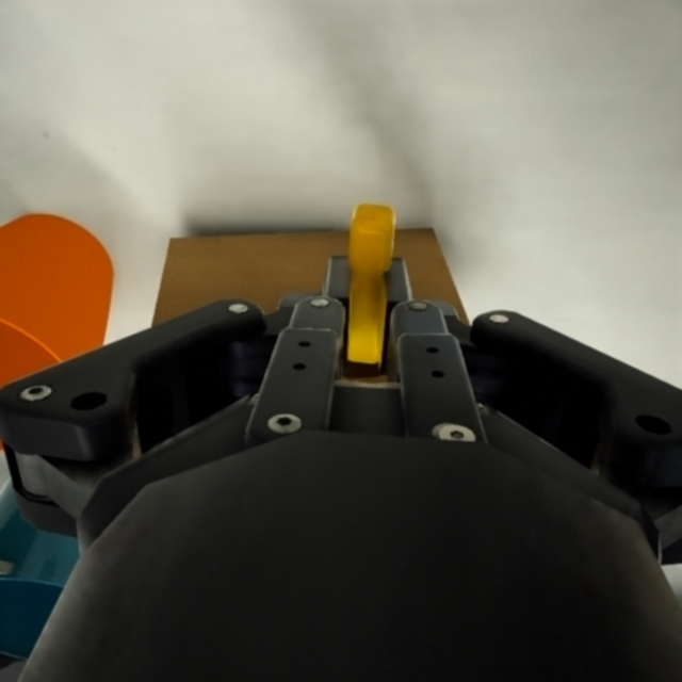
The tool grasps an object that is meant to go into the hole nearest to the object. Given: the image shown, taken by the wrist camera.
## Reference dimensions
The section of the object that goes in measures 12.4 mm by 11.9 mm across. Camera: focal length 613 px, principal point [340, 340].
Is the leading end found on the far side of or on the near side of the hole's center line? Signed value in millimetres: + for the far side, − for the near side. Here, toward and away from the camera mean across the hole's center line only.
2.9
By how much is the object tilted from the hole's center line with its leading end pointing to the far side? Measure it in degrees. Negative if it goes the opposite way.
1
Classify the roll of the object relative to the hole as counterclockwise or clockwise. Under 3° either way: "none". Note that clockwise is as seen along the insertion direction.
Clockwise
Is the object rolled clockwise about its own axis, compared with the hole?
Yes
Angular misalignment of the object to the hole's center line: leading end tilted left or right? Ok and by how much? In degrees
Left, 1°
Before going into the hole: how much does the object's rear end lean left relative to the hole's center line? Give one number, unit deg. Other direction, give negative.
-1
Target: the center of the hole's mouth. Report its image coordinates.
[361, 363]
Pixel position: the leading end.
[363, 353]
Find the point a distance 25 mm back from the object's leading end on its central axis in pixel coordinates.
[367, 294]
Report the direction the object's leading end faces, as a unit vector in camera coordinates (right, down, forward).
[-0.02, 0.73, 0.68]
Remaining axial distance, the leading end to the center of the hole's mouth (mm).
1.5 mm
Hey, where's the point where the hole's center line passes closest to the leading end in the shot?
[361, 359]
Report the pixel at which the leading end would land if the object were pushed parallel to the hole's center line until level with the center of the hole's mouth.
[363, 357]
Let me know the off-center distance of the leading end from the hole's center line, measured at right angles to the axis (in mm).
3.0 mm
